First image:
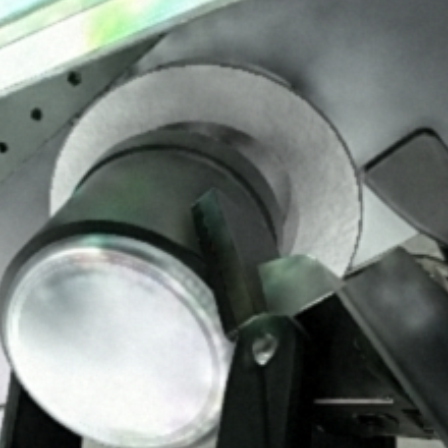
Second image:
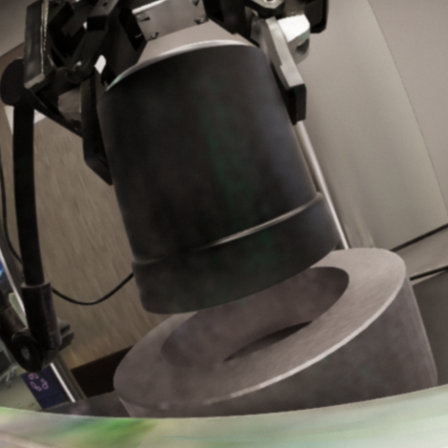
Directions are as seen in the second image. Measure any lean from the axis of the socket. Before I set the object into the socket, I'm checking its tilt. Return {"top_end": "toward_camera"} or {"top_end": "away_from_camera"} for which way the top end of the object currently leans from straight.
{"top_end": "toward_camera"}
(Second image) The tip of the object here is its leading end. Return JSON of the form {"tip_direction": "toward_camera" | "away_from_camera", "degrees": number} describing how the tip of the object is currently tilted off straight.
{"tip_direction": "away_from_camera", "degrees": 3}
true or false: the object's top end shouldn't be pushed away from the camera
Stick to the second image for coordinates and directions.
false
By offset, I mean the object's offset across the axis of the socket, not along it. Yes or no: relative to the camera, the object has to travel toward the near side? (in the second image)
No
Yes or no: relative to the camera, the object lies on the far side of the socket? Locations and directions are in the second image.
No
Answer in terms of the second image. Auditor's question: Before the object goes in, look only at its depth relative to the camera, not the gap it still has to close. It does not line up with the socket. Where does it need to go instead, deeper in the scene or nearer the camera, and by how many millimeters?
Deeper in the scene, 5.8 mm
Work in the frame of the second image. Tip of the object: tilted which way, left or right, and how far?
3° to the left
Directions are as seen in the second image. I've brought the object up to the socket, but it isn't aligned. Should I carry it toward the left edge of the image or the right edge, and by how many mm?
The left edge, 2.3 mm
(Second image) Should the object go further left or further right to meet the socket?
left
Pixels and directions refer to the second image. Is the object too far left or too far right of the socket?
right
